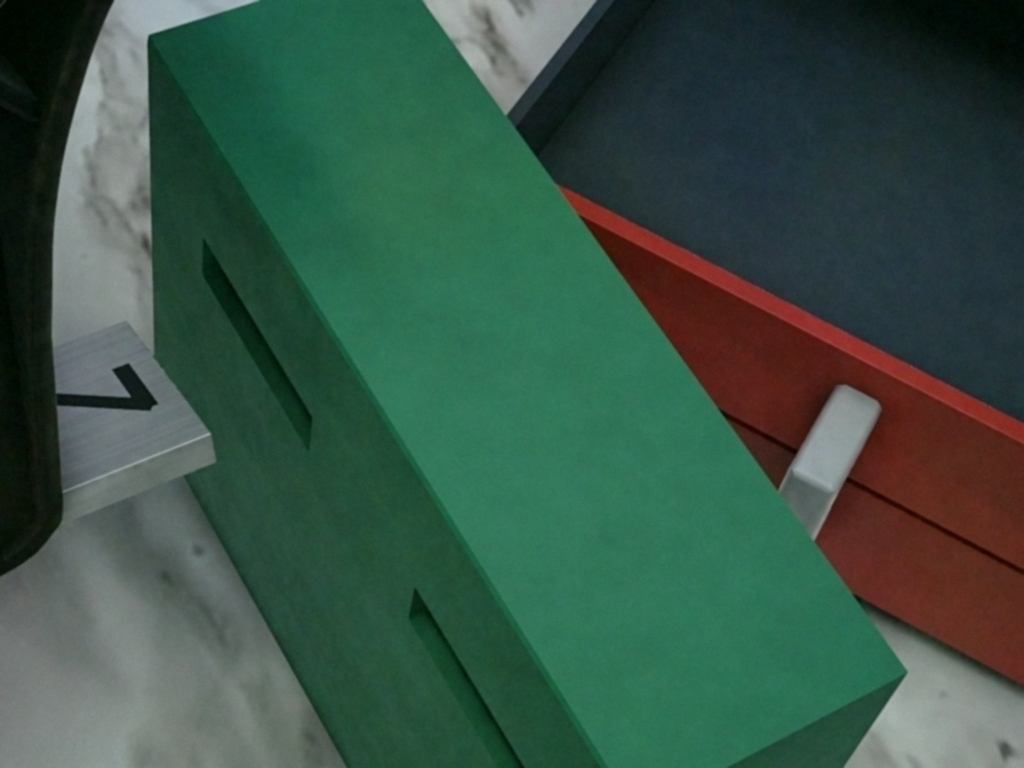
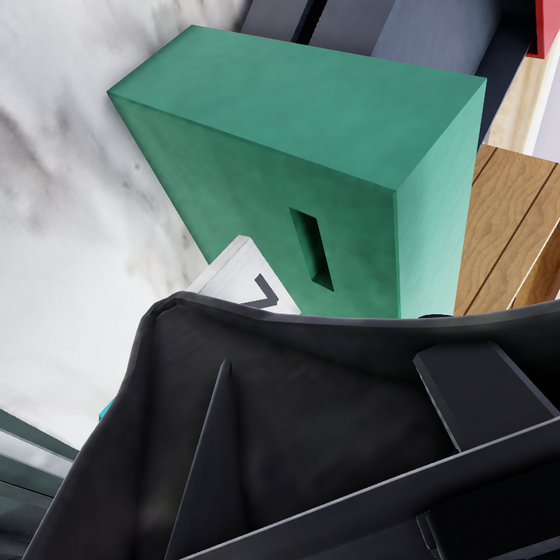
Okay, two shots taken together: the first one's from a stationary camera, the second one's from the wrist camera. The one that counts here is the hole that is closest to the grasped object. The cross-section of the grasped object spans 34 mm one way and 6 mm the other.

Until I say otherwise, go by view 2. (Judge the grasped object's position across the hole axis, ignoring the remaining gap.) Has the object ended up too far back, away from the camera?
Yes
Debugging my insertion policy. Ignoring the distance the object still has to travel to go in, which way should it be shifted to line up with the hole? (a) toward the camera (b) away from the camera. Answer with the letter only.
a
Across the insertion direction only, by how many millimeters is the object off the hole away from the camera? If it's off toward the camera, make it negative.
+2 mm
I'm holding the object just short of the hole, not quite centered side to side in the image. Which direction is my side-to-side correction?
Rightward.
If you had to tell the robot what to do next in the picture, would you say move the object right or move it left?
I'd say move it right.
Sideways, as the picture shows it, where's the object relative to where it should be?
Too far left
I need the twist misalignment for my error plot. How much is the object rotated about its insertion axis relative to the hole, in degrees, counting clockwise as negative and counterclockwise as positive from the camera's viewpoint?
19°
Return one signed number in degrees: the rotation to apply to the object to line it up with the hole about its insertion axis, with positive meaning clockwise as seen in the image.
19
